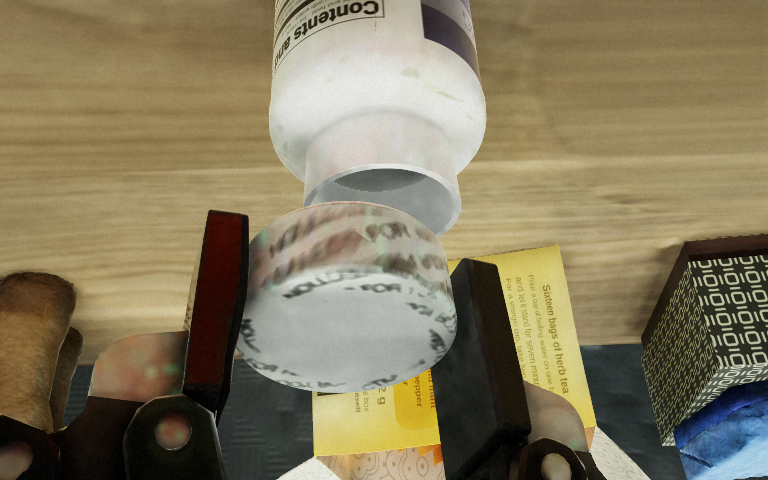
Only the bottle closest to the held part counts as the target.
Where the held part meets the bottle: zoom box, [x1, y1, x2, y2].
[170, 50, 550, 430]
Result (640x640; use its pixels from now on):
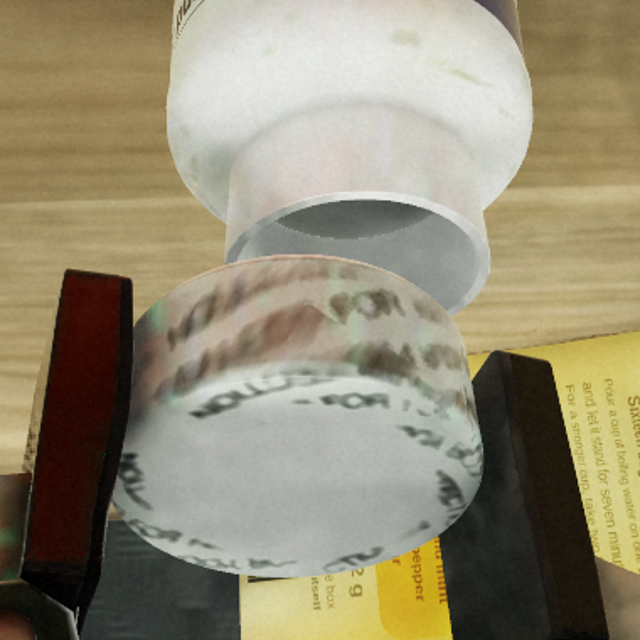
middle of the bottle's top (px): (357, 274)
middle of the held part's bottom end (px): (295, 364)
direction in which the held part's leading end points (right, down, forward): [-0.06, -0.76, 0.65]
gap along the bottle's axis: 10.5 mm
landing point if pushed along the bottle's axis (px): (294, 287)
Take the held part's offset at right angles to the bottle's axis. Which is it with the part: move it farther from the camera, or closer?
Move it closer to the camera, 2.1 mm.
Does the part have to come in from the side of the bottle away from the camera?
Yes
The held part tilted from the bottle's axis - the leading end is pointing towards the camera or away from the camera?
away
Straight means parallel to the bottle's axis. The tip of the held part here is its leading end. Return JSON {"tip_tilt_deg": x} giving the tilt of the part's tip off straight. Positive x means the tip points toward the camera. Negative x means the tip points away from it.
{"tip_tilt_deg": -9}
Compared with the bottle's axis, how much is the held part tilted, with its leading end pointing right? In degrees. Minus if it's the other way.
-1
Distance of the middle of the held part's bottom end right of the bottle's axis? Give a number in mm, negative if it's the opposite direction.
-7.5
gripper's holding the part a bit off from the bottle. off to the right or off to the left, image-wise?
to the left
